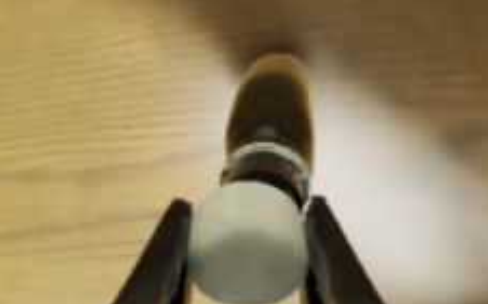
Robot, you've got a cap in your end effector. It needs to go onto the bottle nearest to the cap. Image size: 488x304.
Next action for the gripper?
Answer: Tilt the cap's tail end 8° left, pivoting on its leading end. Shift the cap 2.7 mm right and 0.9 mm toward the camera. Then slide it straight on.
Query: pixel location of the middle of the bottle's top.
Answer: [260, 208]
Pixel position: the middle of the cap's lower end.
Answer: [246, 227]
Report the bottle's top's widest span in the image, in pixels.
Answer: 85 px
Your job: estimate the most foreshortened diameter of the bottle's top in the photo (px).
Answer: 68 px
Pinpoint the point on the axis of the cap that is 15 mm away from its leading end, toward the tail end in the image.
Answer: [247, 268]
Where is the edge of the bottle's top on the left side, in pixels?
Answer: [219, 200]
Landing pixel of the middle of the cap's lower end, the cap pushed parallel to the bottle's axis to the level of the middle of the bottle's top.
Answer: [250, 209]
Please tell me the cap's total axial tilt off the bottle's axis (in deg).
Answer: 8°
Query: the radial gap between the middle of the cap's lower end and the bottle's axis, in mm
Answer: 2.9 mm
